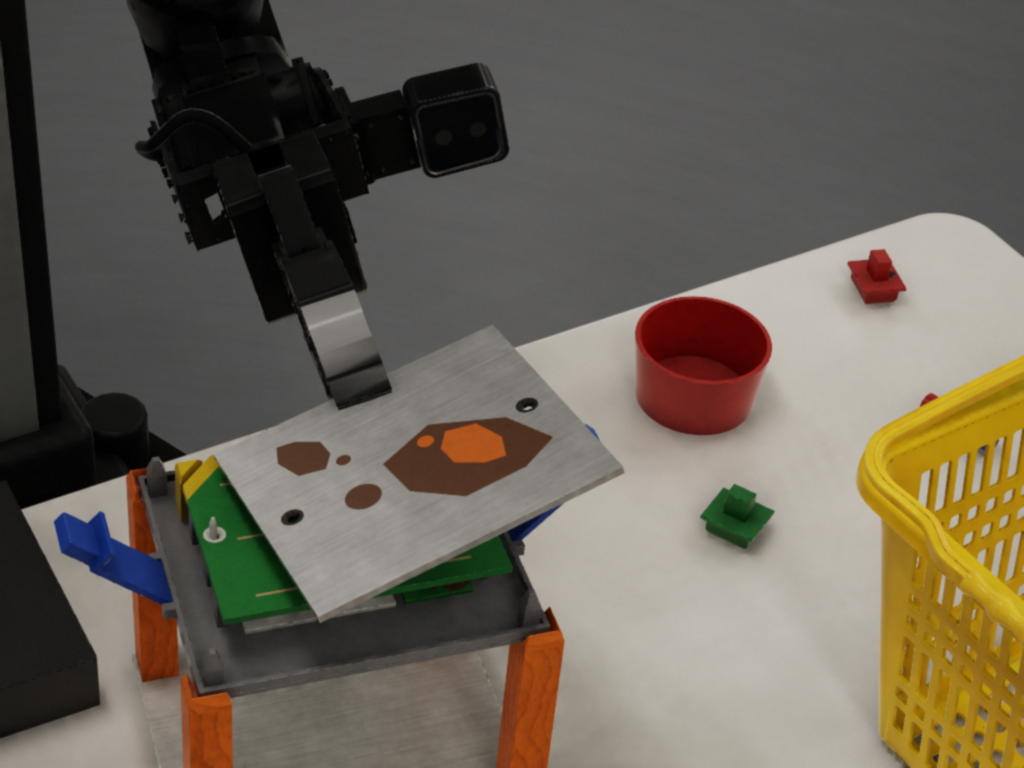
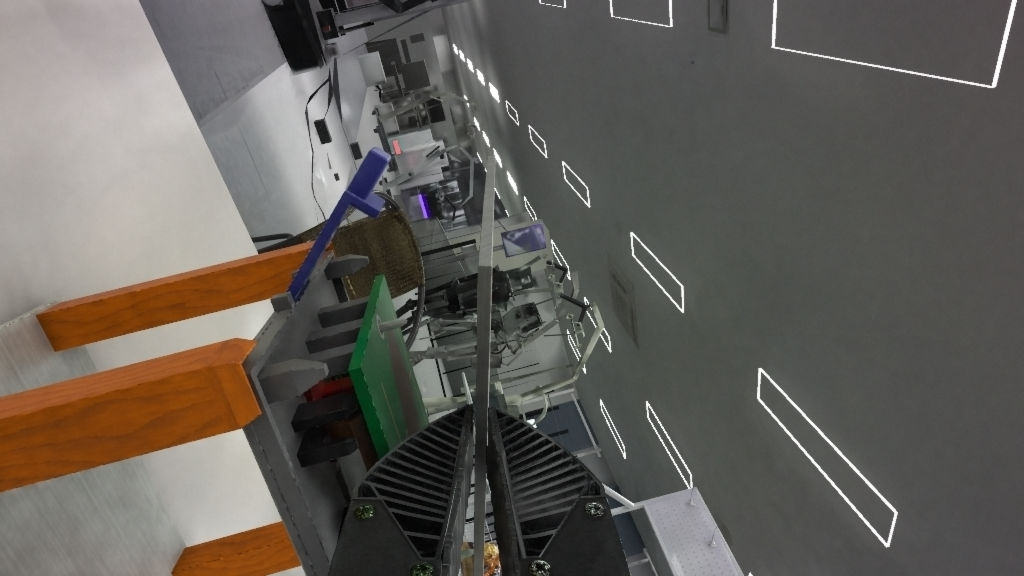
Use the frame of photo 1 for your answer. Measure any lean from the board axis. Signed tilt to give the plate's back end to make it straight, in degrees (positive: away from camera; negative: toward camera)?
-2°
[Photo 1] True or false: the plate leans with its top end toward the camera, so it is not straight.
False
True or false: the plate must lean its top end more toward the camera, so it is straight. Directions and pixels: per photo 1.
True
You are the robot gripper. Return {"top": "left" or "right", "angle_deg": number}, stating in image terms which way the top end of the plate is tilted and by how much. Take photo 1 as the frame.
{"top": "left", "angle_deg": 16}
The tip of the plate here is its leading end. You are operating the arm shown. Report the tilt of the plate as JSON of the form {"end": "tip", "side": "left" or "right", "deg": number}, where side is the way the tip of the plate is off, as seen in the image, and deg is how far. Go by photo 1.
{"end": "tip", "side": "right", "deg": 16}
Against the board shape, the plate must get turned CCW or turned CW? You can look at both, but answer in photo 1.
CW
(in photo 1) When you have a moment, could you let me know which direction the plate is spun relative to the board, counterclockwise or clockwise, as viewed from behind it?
Counterclockwise
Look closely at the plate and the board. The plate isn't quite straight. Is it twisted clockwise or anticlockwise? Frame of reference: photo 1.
anticlockwise
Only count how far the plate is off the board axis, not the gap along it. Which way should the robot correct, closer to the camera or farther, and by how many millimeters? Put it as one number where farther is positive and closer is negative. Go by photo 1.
+4.5 mm
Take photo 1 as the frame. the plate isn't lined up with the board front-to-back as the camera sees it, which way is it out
forward, toward the camera
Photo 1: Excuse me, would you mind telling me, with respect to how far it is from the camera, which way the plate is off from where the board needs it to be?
Too near the camera
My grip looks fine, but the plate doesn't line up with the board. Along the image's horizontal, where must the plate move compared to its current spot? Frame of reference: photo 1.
To the left of it.
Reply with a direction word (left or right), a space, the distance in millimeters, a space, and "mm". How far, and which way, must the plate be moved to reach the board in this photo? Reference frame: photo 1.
left 30.6 mm
